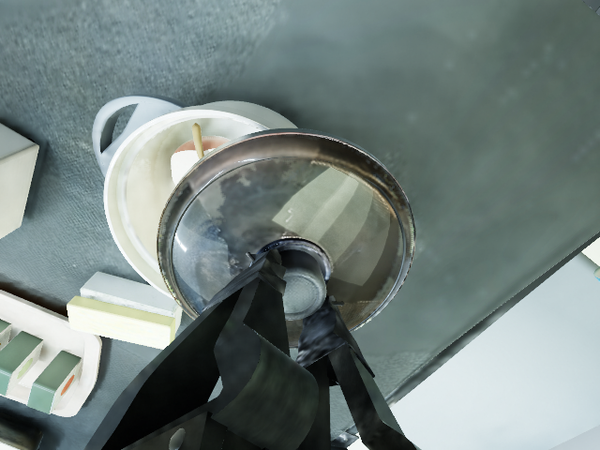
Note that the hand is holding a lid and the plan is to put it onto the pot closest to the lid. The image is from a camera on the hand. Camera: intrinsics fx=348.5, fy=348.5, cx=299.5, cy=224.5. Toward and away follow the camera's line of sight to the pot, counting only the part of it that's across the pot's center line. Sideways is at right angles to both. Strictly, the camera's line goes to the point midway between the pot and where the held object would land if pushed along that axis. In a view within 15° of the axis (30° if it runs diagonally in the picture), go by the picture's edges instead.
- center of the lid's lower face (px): (289, 252)
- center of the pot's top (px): (218, 229)
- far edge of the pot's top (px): (192, 308)
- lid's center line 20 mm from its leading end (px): (292, 279)
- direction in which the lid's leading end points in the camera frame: [-0.09, -0.49, 0.87]
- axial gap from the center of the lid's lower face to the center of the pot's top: 12.6 mm
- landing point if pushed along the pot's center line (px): (292, 237)
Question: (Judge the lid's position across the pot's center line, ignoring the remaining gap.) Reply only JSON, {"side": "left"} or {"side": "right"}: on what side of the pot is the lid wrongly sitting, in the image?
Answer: {"side": "right"}
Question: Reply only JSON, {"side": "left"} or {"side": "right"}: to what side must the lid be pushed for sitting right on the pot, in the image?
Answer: {"side": "left"}
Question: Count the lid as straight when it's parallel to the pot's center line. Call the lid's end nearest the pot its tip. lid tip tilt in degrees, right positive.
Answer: -9
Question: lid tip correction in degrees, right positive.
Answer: 9
